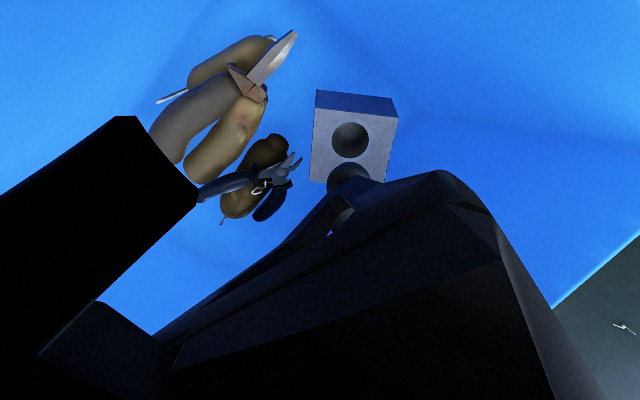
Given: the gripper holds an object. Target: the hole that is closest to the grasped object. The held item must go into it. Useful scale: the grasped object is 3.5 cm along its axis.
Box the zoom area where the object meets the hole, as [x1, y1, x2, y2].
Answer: [270, 110, 410, 250]
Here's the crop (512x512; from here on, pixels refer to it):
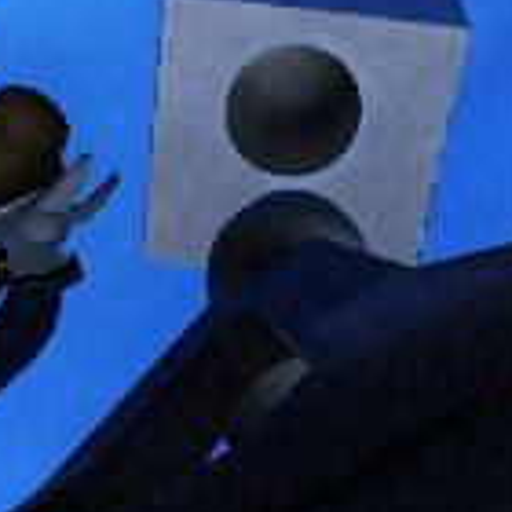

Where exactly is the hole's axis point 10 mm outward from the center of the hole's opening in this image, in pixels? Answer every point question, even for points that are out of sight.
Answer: [290, 135]

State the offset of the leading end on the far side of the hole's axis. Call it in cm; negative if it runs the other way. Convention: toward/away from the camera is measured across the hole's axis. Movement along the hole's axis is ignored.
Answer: -0.06

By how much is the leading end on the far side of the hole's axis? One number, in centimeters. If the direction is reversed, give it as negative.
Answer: -0.06

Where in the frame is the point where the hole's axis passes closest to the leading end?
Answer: [282, 247]

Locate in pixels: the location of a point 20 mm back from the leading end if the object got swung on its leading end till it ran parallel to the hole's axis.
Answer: [288, 328]

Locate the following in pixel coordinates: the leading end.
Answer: [292, 243]

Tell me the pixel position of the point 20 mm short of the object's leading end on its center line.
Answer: [285, 326]

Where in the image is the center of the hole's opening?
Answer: [292, 112]

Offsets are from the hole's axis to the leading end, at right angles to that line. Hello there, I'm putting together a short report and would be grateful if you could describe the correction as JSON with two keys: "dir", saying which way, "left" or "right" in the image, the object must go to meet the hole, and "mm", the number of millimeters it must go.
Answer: {"dir": "left", "mm": 1.2}

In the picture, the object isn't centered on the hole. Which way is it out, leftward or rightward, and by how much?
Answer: Rightward, 1.2 mm

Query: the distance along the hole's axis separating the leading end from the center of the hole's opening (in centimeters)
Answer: 4.67

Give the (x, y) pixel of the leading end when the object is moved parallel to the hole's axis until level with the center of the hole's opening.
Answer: [300, 108]

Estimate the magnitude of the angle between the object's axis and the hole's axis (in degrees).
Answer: 1.0
